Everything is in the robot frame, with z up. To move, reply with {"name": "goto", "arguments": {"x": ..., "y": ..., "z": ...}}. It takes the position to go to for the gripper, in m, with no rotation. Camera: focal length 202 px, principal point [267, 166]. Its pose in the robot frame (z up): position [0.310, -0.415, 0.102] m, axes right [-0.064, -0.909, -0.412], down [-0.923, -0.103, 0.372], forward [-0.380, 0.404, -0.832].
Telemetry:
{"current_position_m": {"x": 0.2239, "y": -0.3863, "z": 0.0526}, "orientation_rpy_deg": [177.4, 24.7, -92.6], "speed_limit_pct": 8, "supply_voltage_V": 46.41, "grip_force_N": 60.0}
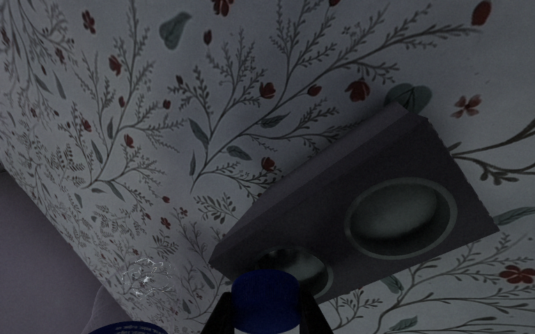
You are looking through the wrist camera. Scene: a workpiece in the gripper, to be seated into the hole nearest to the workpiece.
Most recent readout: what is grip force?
60.0 N

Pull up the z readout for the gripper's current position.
0.0526 m

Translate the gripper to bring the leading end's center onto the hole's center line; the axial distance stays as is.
{"name": "goto", "arguments": {"x": 0.2234, "y": -0.3968, "z": 0.0493}}
